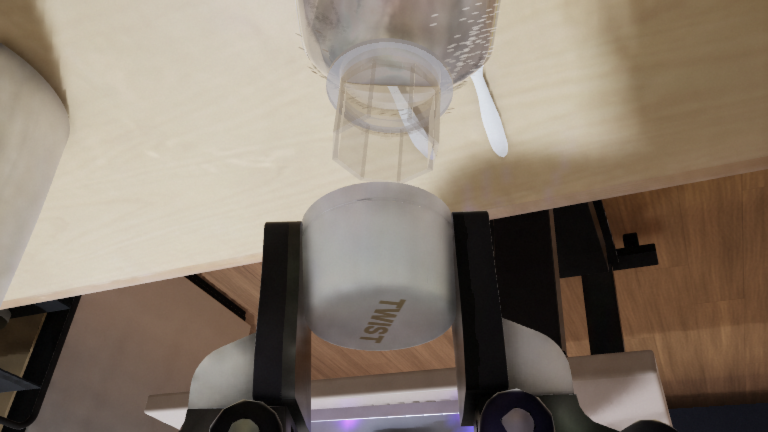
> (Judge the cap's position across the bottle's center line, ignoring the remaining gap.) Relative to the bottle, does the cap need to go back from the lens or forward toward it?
Back from the lens, 5.3 mm.
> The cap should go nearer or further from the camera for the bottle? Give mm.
Further, 5.3 mm.
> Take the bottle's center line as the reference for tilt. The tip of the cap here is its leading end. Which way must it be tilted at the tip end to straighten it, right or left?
right
